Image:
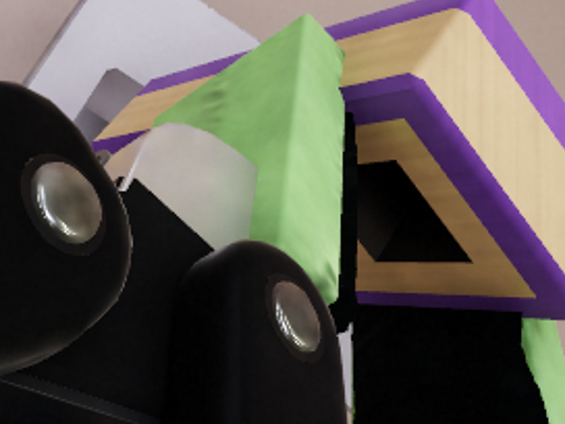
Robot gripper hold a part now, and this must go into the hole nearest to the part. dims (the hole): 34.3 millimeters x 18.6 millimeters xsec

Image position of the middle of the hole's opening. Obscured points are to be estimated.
(169, 171)
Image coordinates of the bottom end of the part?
(183, 189)
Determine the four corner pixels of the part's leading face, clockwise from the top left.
(151, 76), (272, 226), (215, 303), (84, 147)
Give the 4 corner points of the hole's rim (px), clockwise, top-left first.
(110, 63), (282, 179), (228, 280), (46, 162)
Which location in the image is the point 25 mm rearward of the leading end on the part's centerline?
(287, 177)
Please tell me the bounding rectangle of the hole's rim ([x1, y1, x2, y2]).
[46, 63, 282, 280]
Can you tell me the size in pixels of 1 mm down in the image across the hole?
6.4
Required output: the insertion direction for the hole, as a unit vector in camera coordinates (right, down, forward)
[-0.30, 0.24, 0.92]
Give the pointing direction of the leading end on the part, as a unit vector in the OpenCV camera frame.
[-0.56, 0.22, 0.80]
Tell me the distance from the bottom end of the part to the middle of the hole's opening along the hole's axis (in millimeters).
7.5
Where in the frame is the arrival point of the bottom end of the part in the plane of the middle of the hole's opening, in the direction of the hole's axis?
(170, 191)
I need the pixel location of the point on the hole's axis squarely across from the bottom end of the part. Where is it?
(182, 168)
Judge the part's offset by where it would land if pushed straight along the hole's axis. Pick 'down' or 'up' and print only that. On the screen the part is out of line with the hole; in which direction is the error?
down
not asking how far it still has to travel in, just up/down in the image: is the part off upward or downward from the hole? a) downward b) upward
a
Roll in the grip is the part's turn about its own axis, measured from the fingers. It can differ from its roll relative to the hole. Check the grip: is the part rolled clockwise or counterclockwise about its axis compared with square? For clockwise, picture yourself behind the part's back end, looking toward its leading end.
clockwise
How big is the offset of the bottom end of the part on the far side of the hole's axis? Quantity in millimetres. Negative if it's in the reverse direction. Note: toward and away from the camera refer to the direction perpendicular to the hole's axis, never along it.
-0.4
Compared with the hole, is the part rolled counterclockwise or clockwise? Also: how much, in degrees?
13° clockwise
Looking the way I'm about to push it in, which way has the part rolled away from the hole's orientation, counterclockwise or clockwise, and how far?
Clockwise, 13°.
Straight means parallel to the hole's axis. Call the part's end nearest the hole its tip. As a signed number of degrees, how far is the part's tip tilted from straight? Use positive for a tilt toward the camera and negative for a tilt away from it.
+16°
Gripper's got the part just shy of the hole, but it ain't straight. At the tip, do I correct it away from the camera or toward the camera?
Away
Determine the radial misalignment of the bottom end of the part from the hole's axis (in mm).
3.1
